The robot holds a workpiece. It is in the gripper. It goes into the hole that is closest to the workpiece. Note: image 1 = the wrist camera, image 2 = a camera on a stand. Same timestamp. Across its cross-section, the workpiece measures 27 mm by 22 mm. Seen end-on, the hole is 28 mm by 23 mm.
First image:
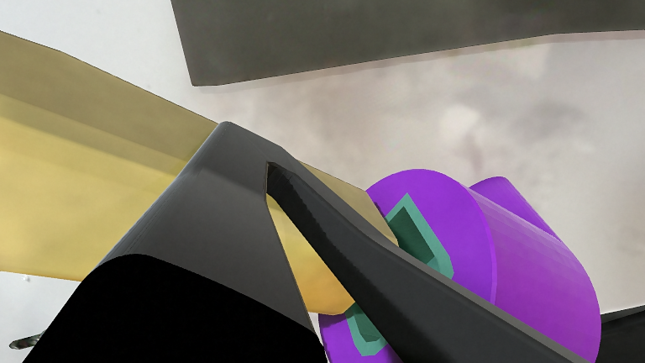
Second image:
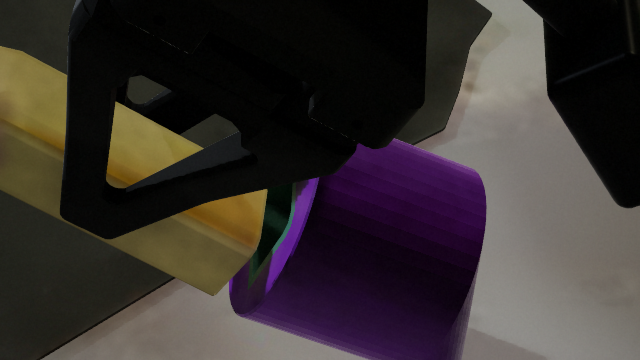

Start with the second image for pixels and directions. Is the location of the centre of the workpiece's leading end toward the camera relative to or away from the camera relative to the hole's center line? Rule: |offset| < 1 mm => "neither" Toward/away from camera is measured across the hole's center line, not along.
Away
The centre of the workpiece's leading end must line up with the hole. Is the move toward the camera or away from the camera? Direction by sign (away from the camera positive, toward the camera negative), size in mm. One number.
-3
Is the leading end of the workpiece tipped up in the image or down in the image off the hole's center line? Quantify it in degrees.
Down, 7.7°
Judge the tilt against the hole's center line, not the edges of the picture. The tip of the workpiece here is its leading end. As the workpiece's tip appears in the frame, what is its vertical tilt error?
Tip tilted down
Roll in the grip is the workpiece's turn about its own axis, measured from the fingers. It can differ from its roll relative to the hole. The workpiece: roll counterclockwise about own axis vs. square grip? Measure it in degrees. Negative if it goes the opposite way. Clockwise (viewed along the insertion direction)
-0.7
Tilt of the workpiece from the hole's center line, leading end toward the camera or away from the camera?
Away
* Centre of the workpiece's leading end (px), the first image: (352, 255)
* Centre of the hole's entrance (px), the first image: (385, 275)
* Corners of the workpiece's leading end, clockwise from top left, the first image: (368, 192), (408, 254), (335, 323), (309, 256)
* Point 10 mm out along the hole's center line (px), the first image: (355, 266)
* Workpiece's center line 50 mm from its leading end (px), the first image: (165, 202)
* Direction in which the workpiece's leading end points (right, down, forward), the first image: [0.72, 0.32, 0.61]
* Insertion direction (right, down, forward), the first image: [0.79, 0.35, 0.50]
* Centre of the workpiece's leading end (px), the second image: (243, 236)
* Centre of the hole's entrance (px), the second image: (273, 210)
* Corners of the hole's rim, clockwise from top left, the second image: (294, 144), (290, 222), (251, 277), (257, 199)
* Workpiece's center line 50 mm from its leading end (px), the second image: (73, 148)
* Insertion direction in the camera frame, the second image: [0.90, 0.33, 0.29]
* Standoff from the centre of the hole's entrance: 4 mm
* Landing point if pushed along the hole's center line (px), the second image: (258, 242)
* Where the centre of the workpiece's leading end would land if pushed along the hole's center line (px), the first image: (364, 259)
